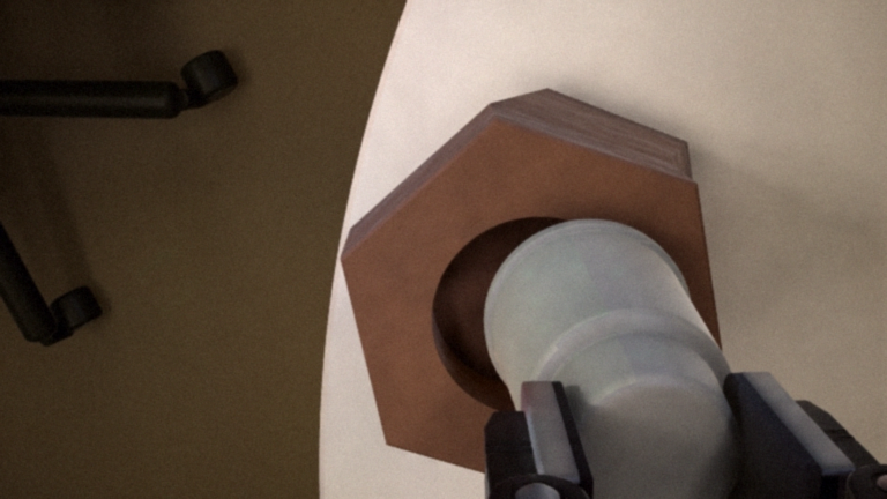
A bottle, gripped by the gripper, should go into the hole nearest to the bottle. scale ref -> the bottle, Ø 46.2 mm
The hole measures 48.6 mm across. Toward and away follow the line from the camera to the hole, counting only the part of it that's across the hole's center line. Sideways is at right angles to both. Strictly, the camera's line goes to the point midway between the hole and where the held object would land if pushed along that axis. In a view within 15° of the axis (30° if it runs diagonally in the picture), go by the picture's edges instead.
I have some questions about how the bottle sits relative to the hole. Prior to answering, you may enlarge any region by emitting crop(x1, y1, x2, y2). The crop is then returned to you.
crop(340, 19, 820, 499)
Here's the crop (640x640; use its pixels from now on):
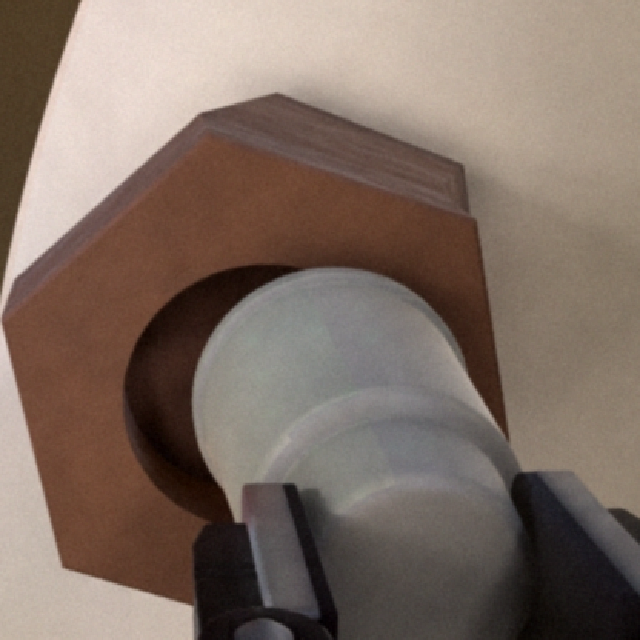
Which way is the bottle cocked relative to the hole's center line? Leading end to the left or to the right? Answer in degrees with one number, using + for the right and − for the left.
0
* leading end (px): (327, 398)
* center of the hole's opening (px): (262, 400)
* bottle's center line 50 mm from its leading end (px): (385, 519)
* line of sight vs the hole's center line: 20°
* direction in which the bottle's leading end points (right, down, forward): [-0.02, -0.26, 0.97]
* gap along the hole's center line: 3.9 mm
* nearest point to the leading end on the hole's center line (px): (265, 408)
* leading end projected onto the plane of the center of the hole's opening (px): (324, 391)
